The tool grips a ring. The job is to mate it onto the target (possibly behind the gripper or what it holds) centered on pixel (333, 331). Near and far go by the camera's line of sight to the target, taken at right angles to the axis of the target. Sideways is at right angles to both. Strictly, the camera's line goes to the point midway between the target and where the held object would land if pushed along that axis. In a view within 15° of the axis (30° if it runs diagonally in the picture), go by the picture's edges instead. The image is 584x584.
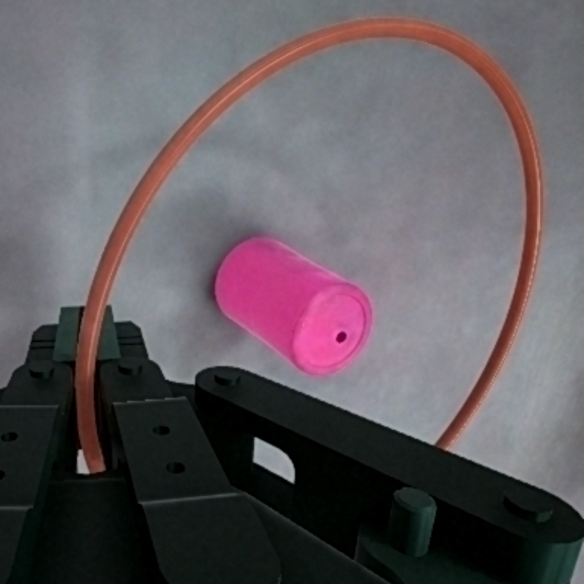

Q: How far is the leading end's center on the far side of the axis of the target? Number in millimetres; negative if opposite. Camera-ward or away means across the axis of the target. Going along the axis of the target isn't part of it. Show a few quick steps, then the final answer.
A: Leading end at (336, 332), target at (333, 331)
Gap along the axis ≈ 8.7 mm
Pushed straight on, it lands at (314, 320)
Its miss has a component of 22.1 px closer to the camera
Scale that way ≈ 2.71 px/mm
Offset = 22.1 / 2.71 = 8.2 mm
Answer: -8.2

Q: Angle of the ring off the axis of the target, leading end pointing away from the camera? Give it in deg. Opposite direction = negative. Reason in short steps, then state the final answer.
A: Leading end at (336, 332)
10 mm back along its center line: (367, 347)
If it were straight, that would be at (365, 347)
The difference has a component of 2.4 px farther from the camera
At about 2.93 px/mm, that's 2.4 / 2.93 = 0.8 mm
Its tail end leans asin(0.8 / 10) = 5° that way, so its leading end points closer to the camera
Answer: -5
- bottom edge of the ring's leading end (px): (200, 564)
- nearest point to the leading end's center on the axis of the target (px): (356, 343)
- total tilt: 5°
